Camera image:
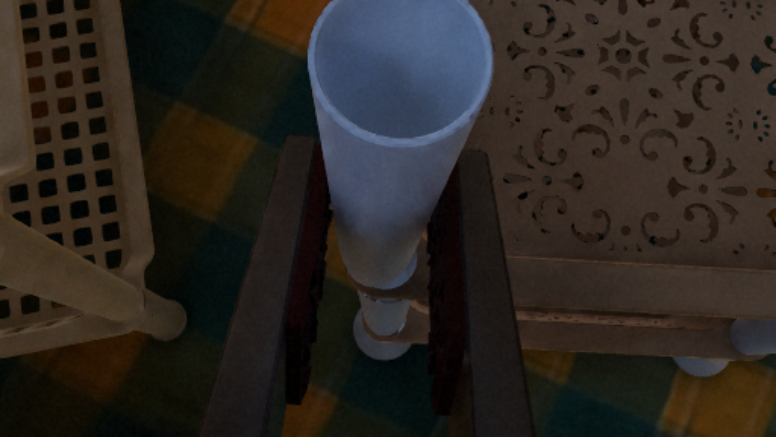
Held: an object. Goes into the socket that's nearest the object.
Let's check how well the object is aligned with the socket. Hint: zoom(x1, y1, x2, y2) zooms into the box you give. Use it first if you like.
zoom(290, 170, 460, 340)
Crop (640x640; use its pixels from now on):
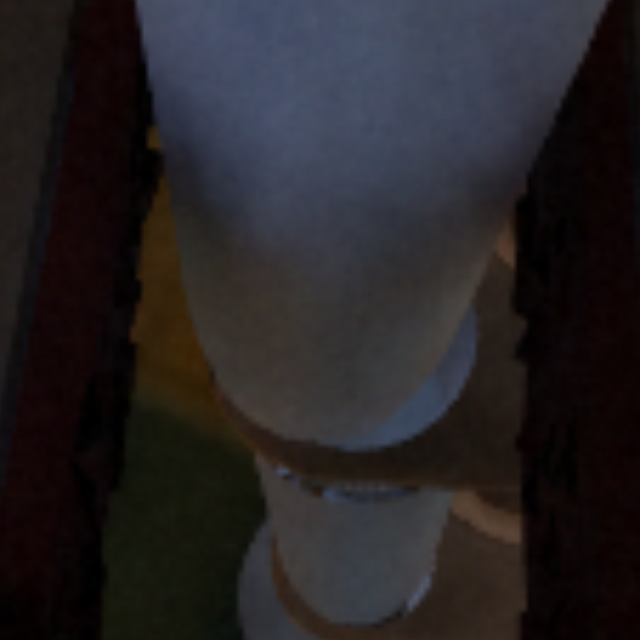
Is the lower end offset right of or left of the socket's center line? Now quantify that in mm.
left, 3 mm
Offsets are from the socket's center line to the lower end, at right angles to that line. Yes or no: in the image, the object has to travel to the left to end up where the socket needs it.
No
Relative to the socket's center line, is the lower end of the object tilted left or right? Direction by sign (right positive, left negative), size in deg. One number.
-1
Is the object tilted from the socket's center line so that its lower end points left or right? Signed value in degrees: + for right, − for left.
-1
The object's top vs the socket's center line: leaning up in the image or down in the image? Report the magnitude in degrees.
down, 1°
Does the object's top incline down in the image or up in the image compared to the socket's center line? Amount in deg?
down, 1°
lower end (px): (319, 329)
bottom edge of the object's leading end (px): (318, 444)
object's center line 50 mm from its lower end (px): (341, 166)
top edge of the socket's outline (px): (357, 207)
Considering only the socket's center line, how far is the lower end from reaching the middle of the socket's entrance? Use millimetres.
Can't tell exactly from nearly end-on: roughly 0 to 6 mm. A look from the side would settle it.
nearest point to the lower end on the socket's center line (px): (357, 321)
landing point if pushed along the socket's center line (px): (319, 335)
